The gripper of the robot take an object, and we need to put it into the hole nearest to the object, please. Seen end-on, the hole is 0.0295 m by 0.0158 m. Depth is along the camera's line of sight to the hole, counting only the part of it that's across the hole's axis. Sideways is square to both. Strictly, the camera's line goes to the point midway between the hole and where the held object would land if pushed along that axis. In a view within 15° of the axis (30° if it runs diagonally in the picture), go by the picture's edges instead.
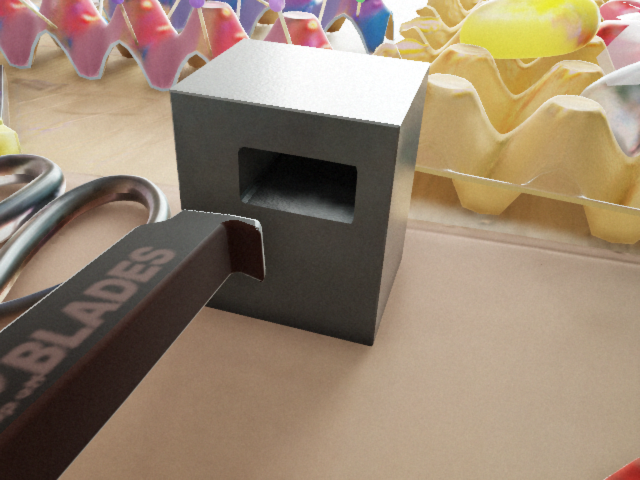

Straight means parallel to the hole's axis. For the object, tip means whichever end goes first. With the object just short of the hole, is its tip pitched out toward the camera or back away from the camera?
Back away from the camera
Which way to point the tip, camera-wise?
Toward the camera.
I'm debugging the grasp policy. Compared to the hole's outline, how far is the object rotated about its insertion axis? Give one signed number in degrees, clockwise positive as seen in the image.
-7°
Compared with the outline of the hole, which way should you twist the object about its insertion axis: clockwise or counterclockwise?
Twist it clockwise.
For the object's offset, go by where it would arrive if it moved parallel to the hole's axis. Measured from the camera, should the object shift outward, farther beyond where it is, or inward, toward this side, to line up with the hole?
Inward
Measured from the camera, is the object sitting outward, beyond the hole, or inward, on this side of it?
Outward
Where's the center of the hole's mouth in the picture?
(295, 185)
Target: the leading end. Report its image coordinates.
(217, 235)
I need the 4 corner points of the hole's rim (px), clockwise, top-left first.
(237, 145), (358, 166), (353, 224), (239, 202)
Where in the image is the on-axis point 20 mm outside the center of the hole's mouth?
(266, 228)
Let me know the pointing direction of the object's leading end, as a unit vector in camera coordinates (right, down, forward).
[0.28, -0.43, 0.86]
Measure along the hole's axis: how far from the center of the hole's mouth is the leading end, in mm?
23.9 mm
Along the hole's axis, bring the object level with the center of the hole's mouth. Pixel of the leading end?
(258, 184)
